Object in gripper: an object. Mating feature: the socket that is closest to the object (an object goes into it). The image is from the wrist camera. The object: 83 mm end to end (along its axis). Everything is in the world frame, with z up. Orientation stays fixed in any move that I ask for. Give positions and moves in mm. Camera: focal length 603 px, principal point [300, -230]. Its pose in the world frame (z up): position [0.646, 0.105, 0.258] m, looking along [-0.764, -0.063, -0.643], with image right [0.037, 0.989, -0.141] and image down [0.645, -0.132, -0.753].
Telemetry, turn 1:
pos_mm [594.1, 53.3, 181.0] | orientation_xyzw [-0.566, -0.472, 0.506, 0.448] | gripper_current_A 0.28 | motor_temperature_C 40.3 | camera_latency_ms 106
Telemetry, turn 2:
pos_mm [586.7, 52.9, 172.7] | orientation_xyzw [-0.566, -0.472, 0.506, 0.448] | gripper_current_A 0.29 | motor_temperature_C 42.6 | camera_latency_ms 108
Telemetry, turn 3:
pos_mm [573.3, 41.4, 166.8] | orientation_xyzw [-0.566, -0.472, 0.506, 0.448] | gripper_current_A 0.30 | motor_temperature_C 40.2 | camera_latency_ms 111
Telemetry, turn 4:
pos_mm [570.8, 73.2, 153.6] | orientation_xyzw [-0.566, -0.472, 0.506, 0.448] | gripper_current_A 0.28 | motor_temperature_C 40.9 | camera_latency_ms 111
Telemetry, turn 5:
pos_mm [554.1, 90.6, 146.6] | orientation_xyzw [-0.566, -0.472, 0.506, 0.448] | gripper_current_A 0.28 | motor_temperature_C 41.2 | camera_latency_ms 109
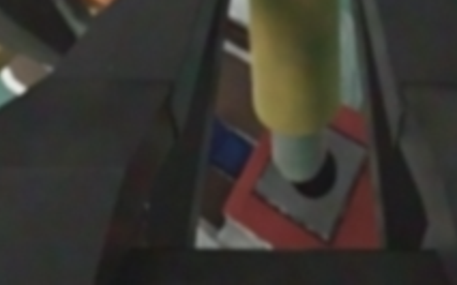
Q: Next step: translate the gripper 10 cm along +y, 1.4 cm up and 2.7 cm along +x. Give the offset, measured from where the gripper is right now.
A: [27.0, 100.0, 14.0]

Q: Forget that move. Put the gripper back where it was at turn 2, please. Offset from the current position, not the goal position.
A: [32.6, -37.7, 26.1]
